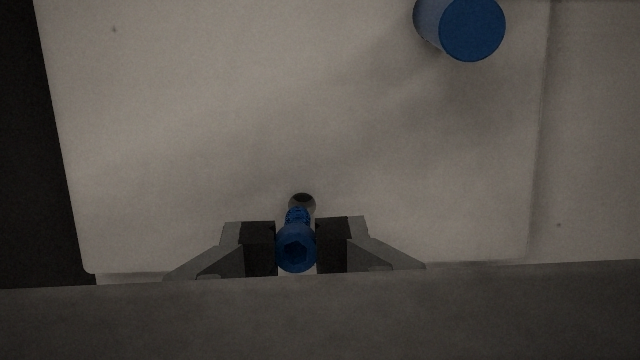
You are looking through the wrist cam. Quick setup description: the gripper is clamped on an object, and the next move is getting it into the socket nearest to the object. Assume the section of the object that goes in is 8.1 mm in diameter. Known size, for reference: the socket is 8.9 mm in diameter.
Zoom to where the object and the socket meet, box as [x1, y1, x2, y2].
[240, 170, 360, 290]
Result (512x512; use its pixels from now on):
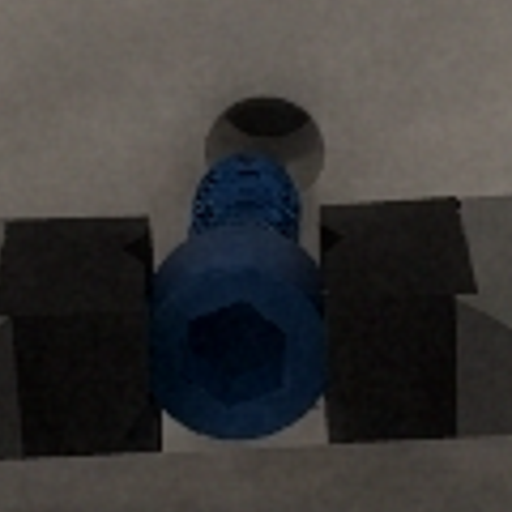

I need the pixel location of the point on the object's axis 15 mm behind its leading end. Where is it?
(242, 278)

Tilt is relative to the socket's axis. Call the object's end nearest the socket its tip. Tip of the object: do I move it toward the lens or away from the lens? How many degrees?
Toward the lens, 3.1°

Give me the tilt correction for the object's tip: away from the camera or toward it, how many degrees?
Toward the camera, 3.1°

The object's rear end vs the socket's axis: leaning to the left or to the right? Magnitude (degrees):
left, 0.2°

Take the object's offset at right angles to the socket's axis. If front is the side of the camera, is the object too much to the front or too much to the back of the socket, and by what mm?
Too much to the back, 3 mm.

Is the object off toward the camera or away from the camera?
away from the camera

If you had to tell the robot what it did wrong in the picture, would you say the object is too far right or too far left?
I'd say it's too far left.

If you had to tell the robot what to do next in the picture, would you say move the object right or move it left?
I'd say move it right.

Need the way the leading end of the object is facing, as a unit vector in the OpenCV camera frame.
[-0.01, -0.29, 0.96]

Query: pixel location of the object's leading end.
(247, 203)

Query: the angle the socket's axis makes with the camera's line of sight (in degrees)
22.7°

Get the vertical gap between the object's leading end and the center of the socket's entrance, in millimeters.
3 mm

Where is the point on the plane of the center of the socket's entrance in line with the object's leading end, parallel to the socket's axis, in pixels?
(248, 190)

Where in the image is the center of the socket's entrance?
(265, 152)

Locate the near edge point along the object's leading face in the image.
(250, 152)

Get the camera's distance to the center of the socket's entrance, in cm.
19.6 cm

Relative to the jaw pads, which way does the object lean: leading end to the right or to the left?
right
